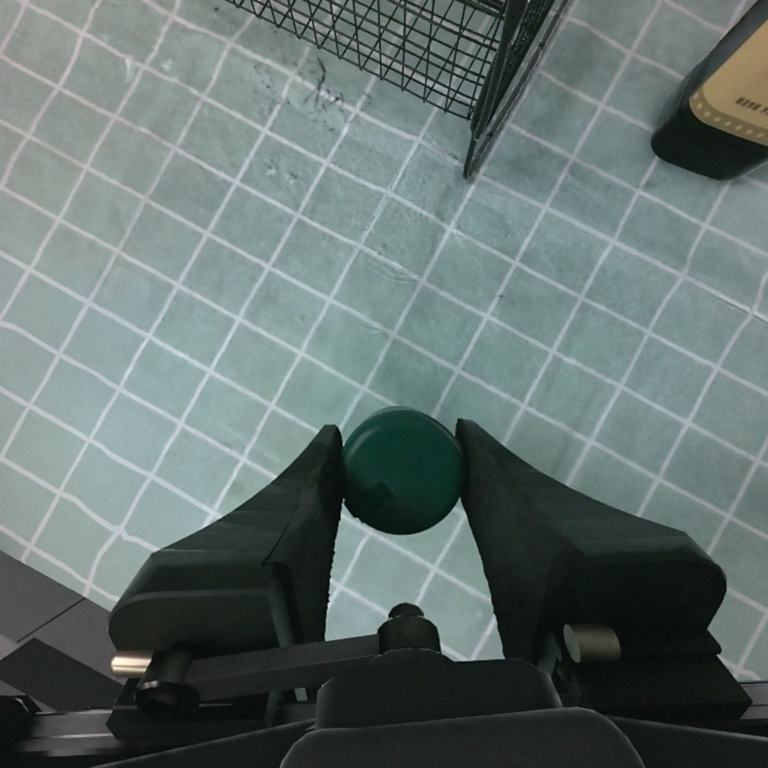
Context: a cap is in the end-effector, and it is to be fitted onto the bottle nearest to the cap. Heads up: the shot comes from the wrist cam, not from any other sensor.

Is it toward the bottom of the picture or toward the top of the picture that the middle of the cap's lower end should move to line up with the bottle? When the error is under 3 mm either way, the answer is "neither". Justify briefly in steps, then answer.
Leading end at (398, 452), bottle at (394, 492)
Gap along the axis ≈ 3.1 mm
Pushed straight on, it lands at (398, 451)
Its miss has a component of 41.0 px toward the top of the picture
Scale that way ≈ 2.84 px/mm
Offset = 41.0 / 2.84 = 14.4 mm
So: Down

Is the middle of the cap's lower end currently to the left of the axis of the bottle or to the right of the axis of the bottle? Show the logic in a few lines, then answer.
Leading end at (398, 452), bottle at (394, 492)
Gap along the axis ≈ 3.1 mm
Pushed straight on, it lands at (398, 451)
Its miss has a component of 4.4 px to the right
Scale that way ≈ 2.82 px/mm
Offset = 4.4 / 2.82 = 1.6 mm
So: Right

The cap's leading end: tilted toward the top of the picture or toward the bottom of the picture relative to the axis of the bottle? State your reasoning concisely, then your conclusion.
Leading end at (398, 452)
20 mm back along its center line: (399, 473)
If it were straight, that would be at (399, 464)
The difference has a component of 9.6 px toward the bottom of the picture
At about 3.48 px/mm, that's 9.6 / 3.48 = 2.8 mm
Its back end leans asin(2.8 / 20) = 8° that way, so its leading end points toward the top of the picture
So: Up
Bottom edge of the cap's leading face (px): (398, 498)
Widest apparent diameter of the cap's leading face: 96 px
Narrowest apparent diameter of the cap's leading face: 93 px
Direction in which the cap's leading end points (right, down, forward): [0.02, -0.11, 0.99]
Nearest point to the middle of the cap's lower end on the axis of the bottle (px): (394, 494)
